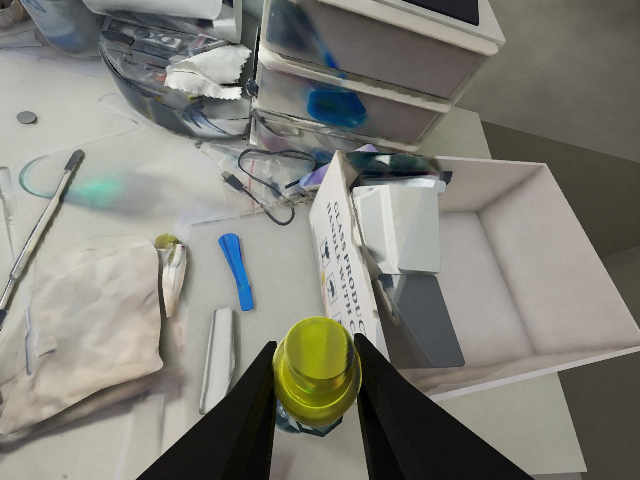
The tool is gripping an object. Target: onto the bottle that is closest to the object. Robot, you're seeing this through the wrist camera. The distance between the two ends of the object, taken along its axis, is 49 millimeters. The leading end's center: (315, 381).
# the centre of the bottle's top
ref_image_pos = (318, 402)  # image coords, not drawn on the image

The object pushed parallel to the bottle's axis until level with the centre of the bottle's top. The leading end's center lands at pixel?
(308, 381)

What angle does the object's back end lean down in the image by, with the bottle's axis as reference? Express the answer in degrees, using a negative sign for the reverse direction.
-9

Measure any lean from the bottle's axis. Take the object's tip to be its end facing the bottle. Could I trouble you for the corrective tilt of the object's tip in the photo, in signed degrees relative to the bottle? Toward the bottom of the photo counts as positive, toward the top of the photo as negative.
-9°

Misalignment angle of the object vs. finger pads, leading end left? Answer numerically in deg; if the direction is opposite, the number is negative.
+1

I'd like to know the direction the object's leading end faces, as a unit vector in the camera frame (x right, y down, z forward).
[-0.03, 0.56, 0.83]

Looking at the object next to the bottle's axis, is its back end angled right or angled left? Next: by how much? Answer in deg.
Left, 13 degrees

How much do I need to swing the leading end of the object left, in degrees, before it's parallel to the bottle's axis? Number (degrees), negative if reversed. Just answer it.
+13

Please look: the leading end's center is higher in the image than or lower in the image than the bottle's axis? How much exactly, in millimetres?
Higher, 7.5 mm

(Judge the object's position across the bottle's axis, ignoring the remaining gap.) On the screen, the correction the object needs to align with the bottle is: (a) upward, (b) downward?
(b) downward
